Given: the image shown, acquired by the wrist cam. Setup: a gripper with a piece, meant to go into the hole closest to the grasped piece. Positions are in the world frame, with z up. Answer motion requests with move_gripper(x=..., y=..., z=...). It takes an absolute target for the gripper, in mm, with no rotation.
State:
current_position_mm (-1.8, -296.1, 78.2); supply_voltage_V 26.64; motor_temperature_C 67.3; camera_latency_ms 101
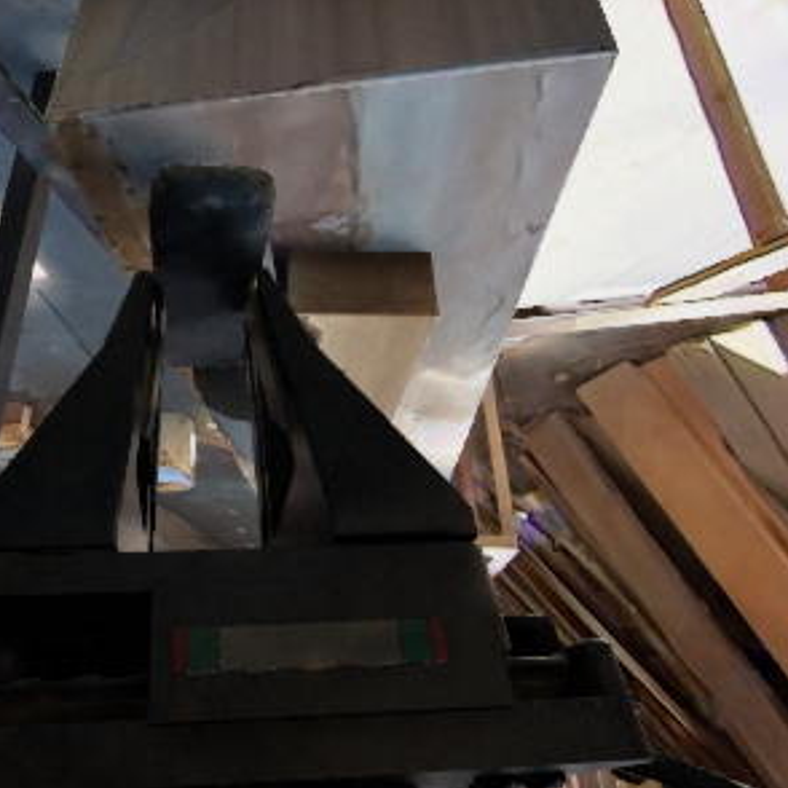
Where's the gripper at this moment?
(-1.8, -296.1, 78.2)

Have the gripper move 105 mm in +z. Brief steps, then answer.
Now at (-1.8, -296.1, 78.2)
Move by (0.0, 0.0, 105.0)
x: -1.8 + 0.0 = -1.8
y: -296.1 + 0.0 = -296.1
z: 78.2 + 105.0 = 183.2
Answer: move_gripper(x=-1.8, y=-296.1, z=183.2)

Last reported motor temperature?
67.3 C
